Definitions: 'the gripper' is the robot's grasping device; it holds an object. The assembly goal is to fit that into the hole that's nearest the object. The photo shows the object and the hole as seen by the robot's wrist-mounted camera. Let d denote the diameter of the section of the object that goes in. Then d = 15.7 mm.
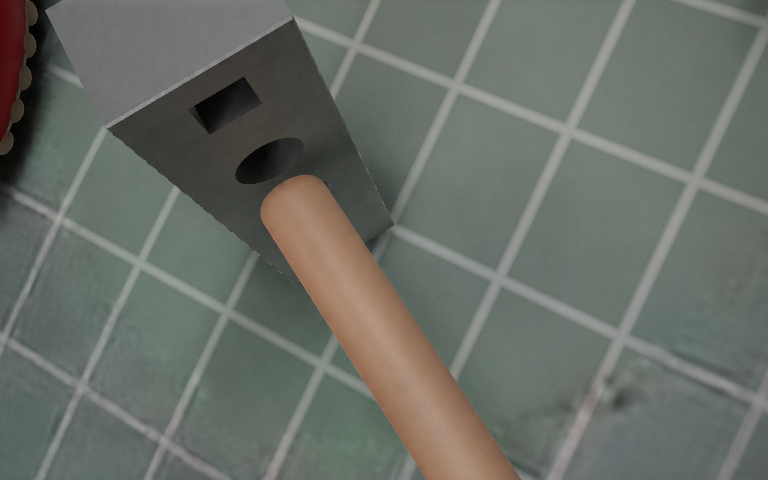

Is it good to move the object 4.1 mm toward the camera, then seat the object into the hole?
Not yet. Swing the object's tail end 3 deg left, pivoting on its leading end. Then make that move, and guide it straight in.

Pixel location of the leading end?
(285, 190)

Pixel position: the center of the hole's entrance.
(270, 161)

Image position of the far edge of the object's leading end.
(291, 200)

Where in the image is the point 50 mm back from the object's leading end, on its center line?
(411, 384)

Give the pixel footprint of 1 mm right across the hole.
4.7

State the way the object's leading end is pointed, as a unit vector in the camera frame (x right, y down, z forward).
[-0.54, -0.80, 0.27]

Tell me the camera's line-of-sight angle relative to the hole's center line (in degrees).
65 deg

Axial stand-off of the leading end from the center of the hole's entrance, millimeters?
5.9 mm

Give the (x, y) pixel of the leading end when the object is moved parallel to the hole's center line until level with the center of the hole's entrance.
(273, 168)

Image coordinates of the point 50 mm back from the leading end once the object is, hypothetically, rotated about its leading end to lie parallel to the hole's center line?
(399, 391)
